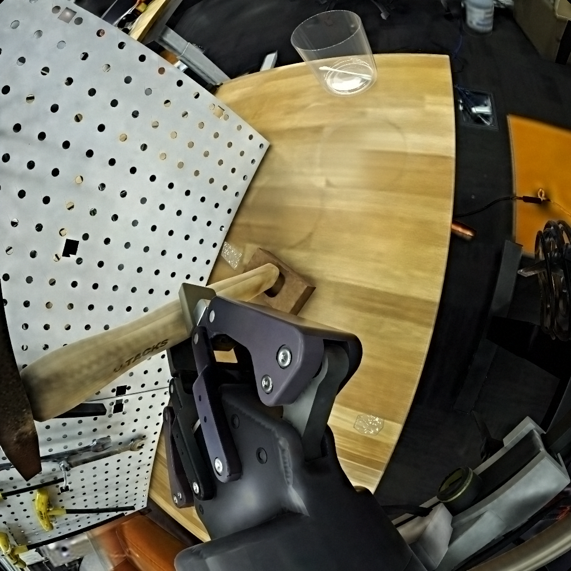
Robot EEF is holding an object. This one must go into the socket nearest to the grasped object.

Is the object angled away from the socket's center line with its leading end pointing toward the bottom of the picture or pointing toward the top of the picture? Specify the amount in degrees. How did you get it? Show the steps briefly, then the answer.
Leading end at (269, 275)
50 mm back along its center line: (250, 284)
If it were straight, that would be at (241, 270)
The difference has a component of 12.7 px toward the bottom of the picture
At about 1.1 px/mm, that's 12.7 / 1.1 = 11.5 mm
Its back end leans asin(11.5 / 50) = 13° that way, so its leading end points toward the top of the picture
Answer: up, 13 deg
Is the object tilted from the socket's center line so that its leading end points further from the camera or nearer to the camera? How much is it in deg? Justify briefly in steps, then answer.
Leading end at (269, 275)
50 mm back along its center line: (250, 284)
If it were straight, that would be at (241, 270)
The difference has a component of 9.9 px nearer to the camera
At about 0.88 px/mm, that's 9.9 / 0.88 = 11.2 mm
Its back end leans asin(11.2 / 50) = 13° that way, so its leading end points further from the camera
Answer: further, 13 deg
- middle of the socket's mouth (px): (273, 283)
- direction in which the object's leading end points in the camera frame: [0.28, -0.19, 0.94]
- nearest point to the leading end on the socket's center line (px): (267, 283)
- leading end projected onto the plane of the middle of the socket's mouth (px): (274, 276)
